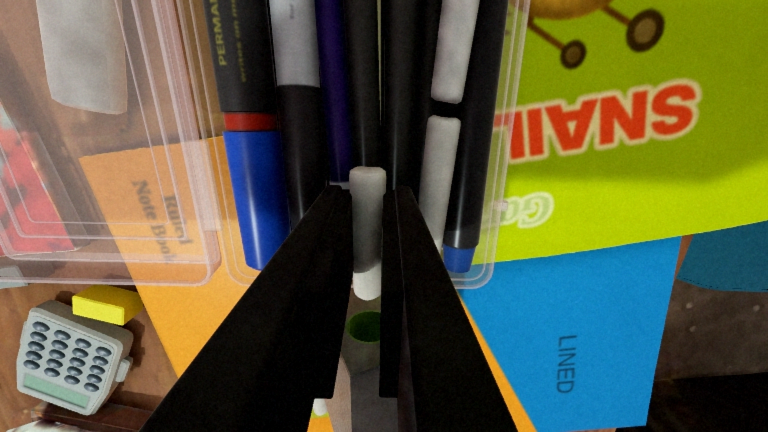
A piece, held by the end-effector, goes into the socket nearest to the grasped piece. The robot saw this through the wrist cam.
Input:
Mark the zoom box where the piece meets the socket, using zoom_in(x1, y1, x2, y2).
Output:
zoom_in(330, 170, 530, 370)
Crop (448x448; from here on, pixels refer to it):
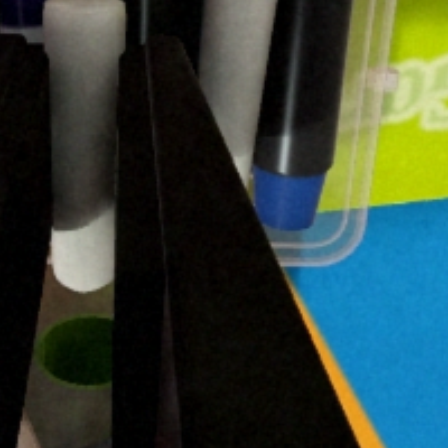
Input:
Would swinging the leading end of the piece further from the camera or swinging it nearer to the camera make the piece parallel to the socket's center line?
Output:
Nearer
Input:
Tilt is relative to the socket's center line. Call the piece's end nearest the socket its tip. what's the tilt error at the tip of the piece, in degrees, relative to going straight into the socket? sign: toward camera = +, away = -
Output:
-4°
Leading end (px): (85, 274)
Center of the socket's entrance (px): (90, 348)
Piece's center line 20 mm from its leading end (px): (85, 134)
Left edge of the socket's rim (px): (38, 349)
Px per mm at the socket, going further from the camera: 5.0
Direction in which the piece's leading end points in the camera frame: [-0.02, 0.93, 0.37]
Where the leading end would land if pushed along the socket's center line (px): (86, 346)
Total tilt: 4°
